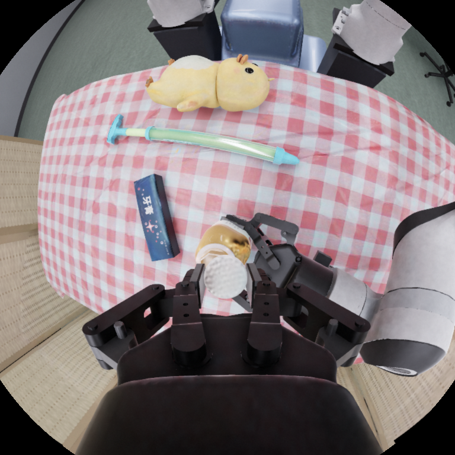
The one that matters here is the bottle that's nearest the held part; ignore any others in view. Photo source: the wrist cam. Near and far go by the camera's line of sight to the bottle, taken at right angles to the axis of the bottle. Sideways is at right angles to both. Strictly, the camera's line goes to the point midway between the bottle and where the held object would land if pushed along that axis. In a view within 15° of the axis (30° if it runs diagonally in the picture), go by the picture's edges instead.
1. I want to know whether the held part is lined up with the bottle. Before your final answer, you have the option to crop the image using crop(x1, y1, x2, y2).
crop(170, 230, 270, 330)
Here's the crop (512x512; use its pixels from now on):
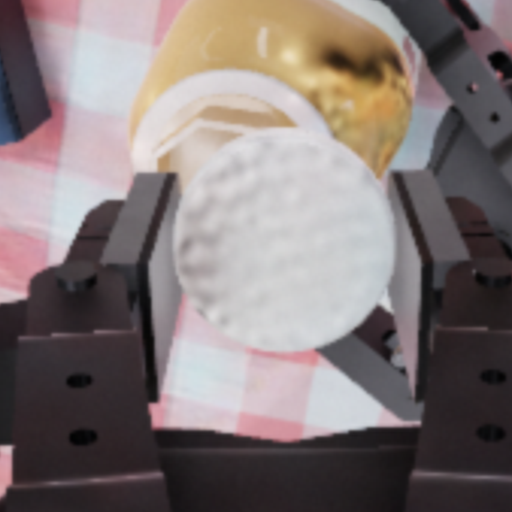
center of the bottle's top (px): [221, 195]
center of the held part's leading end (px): [284, 231]
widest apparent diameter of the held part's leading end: 211 px
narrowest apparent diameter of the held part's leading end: 204 px
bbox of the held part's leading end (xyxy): [178, 127, 389, 332]
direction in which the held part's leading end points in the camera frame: [-0.01, 0.07, 1.00]
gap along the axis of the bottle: 14.4 mm
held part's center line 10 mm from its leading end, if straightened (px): [274, 256]
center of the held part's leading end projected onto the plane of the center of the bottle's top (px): [296, 201]

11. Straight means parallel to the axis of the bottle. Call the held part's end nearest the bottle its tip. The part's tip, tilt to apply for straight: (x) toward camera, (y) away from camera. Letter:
x

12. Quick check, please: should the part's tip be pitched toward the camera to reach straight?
Yes
